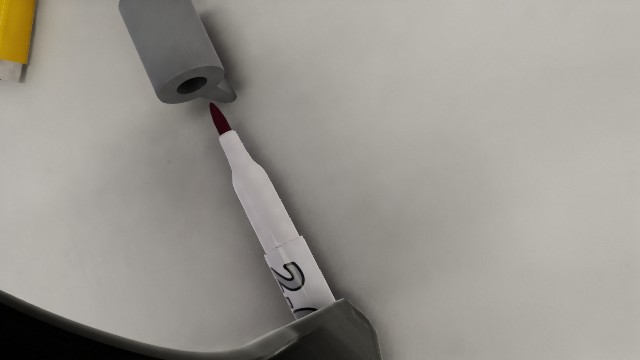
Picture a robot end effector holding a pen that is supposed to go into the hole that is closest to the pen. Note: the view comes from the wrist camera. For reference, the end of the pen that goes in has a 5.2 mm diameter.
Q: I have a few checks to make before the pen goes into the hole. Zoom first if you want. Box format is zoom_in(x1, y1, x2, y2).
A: zoom_in(110, 20, 290, 200)
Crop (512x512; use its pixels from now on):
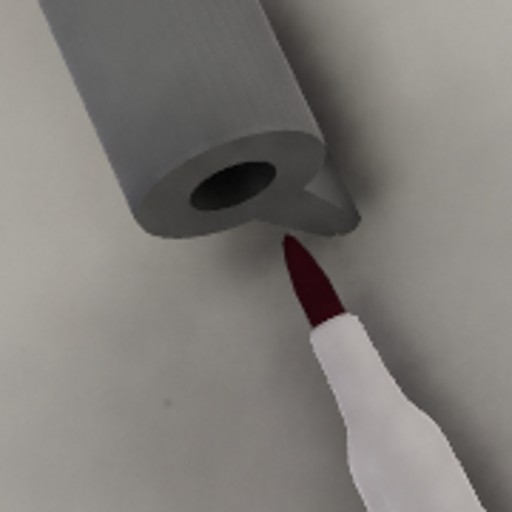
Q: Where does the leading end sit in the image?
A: (286, 235)
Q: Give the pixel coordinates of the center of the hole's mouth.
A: (233, 186)
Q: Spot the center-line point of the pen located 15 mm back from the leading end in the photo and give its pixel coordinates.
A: (361, 383)
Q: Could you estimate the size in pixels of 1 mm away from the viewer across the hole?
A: 4.7
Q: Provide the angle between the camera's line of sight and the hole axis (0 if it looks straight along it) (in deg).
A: 66
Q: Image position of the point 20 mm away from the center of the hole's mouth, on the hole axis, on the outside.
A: (323, 384)
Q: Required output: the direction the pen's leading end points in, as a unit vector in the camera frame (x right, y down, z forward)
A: [-0.46, -0.88, 0.11]
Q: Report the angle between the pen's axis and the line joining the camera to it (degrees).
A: 72
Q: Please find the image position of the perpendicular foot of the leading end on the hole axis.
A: (259, 244)
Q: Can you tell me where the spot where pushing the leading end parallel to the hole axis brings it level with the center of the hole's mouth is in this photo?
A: (259, 177)
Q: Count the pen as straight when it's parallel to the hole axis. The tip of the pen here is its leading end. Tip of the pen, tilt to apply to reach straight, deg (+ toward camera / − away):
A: -4°
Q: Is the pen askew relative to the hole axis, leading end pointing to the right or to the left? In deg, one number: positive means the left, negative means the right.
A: 2
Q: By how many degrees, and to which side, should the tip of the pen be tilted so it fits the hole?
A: 2° to the right
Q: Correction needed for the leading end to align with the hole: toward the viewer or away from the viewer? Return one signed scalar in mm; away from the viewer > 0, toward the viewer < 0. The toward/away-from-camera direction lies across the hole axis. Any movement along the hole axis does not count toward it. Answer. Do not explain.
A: -0.5
